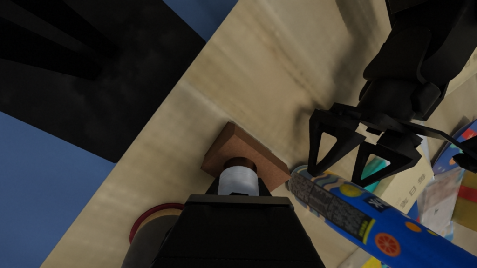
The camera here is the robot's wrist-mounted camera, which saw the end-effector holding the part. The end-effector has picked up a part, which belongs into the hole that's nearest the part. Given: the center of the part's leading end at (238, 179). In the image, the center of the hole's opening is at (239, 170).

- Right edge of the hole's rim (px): (256, 171)
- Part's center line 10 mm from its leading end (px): (238, 187)
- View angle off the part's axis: 49°
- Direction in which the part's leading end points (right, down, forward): [0.02, -0.54, 0.84]
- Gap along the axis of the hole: 22.7 mm
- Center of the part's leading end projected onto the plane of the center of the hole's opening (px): (239, 165)

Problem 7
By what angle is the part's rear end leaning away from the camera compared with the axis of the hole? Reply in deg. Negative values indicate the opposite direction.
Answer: 4

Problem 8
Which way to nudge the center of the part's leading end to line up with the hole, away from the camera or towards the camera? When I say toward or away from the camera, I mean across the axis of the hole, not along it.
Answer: Away
